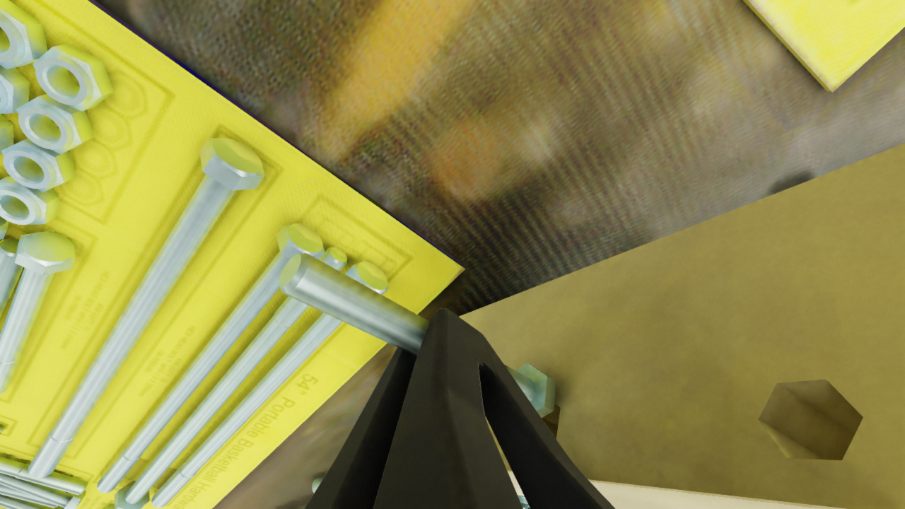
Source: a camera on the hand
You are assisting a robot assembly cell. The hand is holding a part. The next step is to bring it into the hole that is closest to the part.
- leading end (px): (534, 396)
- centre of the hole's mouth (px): (539, 423)
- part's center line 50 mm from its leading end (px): (400, 327)
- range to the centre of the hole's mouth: 12.3 cm
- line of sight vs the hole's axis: 50 degrees
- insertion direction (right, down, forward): [0.81, 0.48, 0.35]
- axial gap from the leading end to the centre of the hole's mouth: 2.6 mm
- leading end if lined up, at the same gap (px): (532, 420)
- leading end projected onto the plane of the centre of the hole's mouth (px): (542, 399)
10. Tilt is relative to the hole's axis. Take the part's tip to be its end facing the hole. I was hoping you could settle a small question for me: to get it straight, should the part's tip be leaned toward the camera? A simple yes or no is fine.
Yes
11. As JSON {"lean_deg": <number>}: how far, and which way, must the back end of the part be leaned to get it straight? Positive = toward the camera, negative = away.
{"lean_deg": -17}
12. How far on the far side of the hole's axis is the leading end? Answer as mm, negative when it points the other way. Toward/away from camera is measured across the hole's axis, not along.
+2.5
